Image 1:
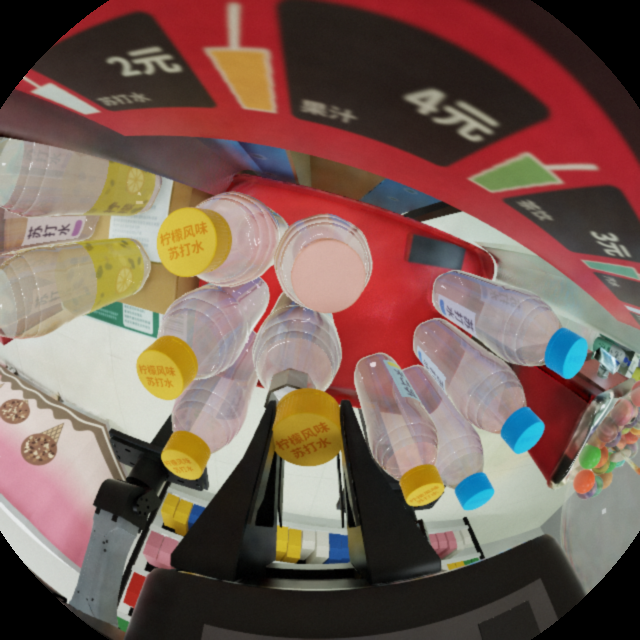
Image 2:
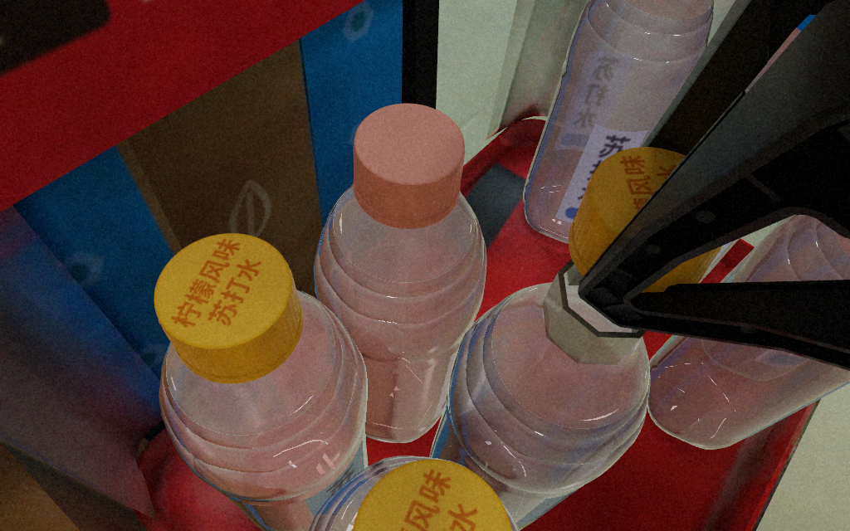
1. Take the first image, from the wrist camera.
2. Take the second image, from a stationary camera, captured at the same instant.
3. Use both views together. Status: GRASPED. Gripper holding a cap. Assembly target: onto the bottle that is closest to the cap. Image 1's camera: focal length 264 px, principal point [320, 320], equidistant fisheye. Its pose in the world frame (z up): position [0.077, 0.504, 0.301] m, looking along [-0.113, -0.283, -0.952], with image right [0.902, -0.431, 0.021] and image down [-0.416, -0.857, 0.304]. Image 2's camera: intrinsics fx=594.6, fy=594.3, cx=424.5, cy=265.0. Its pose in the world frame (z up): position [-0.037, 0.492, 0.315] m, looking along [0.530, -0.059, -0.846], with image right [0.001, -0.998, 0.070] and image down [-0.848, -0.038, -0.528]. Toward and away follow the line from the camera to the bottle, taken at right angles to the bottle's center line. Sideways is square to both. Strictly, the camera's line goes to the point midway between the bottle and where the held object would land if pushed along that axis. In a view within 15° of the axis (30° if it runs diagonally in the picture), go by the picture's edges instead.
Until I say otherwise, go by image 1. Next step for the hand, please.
Tilt the cap's rear end 4.1 degrees further from the camera, pivoting on its leading end. Shift the cap 9.1 mm to the left. Then guide it straight on.

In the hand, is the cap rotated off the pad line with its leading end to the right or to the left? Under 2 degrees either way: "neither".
neither
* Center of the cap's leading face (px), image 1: [308, 417]
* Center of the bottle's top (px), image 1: [289, 405]
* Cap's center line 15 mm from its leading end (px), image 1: [307, 436]
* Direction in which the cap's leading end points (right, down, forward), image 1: [-0.01, -0.23, 0.97]
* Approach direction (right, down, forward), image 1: [-0.02, -0.30, 0.95]
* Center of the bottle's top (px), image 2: [610, 291]
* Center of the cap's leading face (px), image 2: [635, 248]
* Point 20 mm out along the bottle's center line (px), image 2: [641, 244]
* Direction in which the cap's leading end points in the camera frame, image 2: [0.00, 0.55, 0.84]
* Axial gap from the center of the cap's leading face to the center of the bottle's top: 7.4 mm
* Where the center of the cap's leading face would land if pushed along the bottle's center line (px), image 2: [624, 264]
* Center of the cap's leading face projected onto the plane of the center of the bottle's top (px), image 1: [308, 407]
